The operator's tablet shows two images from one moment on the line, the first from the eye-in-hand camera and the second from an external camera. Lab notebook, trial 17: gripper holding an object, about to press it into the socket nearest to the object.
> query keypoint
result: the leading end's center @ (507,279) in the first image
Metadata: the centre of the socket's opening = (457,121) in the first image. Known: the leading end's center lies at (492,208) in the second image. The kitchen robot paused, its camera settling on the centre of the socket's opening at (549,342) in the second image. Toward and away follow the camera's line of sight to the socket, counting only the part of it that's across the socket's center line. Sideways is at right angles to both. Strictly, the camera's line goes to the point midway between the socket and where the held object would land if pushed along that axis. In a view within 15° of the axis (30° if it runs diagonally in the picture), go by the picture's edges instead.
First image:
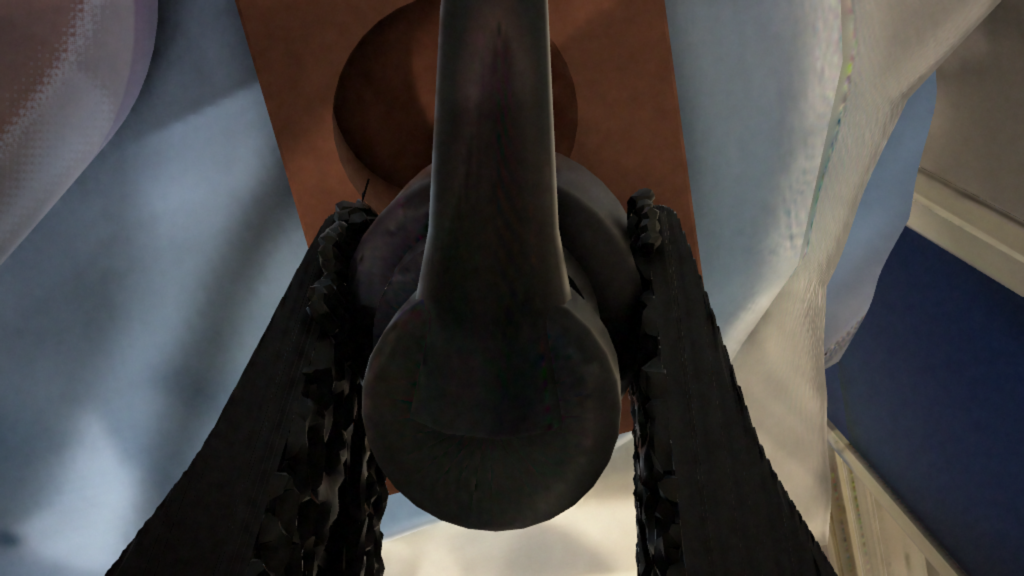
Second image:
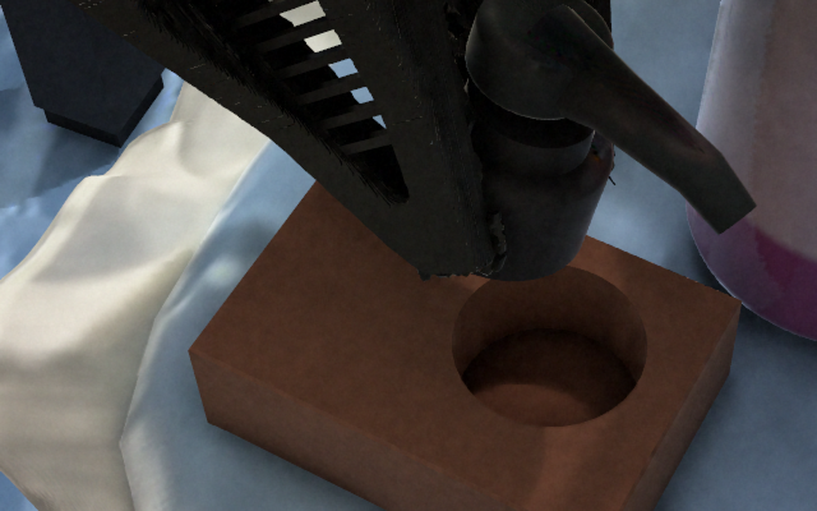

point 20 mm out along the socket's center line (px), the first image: (477,161)
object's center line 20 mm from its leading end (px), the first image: (490,330)
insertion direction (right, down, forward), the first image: [-0.17, -0.37, 0.91]
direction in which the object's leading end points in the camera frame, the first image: [0.07, -0.25, 0.97]
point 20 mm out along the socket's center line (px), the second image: (550,276)
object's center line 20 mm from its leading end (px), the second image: (524,121)
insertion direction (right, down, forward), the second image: [0.05, 0.58, 0.81]
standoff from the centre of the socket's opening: 31.0 mm
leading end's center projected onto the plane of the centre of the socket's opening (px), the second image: (494,316)
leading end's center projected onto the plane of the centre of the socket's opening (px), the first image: (471,197)

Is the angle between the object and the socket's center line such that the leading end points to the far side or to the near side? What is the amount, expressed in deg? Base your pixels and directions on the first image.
far side, 12.7 degrees

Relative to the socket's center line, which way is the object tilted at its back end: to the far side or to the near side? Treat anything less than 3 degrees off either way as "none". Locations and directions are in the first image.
near side

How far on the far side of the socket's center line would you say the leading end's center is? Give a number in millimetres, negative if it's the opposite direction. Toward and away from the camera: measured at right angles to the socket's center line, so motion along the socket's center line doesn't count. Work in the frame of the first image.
10.5

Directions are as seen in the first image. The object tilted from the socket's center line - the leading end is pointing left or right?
right

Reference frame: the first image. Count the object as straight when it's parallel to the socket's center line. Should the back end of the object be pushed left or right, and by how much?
Right, 9.4°

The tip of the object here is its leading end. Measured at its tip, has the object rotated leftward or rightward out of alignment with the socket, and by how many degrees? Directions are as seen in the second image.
Leftward, 14.7°

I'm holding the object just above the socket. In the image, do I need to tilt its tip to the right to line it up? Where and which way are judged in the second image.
Yes
